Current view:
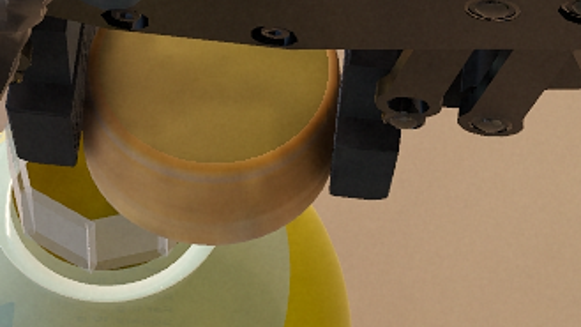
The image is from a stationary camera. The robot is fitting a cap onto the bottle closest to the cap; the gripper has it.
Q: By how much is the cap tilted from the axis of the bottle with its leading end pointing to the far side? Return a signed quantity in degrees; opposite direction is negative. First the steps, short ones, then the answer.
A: Leading end at (210, 137)
10 mm back along its center line: (212, 94)
If it were straight, that would be at (212, 99)
The difference has a component of 6.0 px to the far side
At about 7.26 px/mm, that's 6.0 / 7.26 = 0.8 mm
Its top leans asin(0.8 / 10) = 5° that way, so its leading end points to the near side
Answer: -5
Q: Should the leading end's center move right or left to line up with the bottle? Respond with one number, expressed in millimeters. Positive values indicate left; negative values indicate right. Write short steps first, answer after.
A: Leading end at (210, 137), bottle at (107, 138)
Gap along the axis ≈ 8.3 mm
Pushed straight on, it lands at (209, 167)
Its miss has a component of 101.9 px right
Scale that way ≈ 7.96 px/mm
Offset = 101.9 / 7.96 = 12.8 mm
Answer: 12.8
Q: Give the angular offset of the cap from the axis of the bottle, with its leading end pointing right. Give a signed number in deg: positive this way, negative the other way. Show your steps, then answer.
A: Leading end at (210, 137)
10 mm back along its center line: (212, 94)
If it were straight, that would be at (212, 99)
The difference has a component of 0.8 px right
At about 8.27 px/mm, that's 0.8 / 8.27 = 0.1 mm
Its top leans asin(0.1 / 10) = 1° that way, so its leading end points left
Answer: -1
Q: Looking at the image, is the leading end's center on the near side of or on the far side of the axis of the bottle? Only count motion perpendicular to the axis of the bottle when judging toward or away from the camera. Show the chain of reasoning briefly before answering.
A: Leading end at (210, 137), bottle at (107, 138)
Gap along the axis ≈ 8.3 mm
Pushed straight on, it lands at (209, 167)
Its miss has a component of 29.2 px to the near side
Scale that way ≈ 7.04 px/mm
Offset = 29.2 / 7.04 = 4.1 mm
Answer: Near side
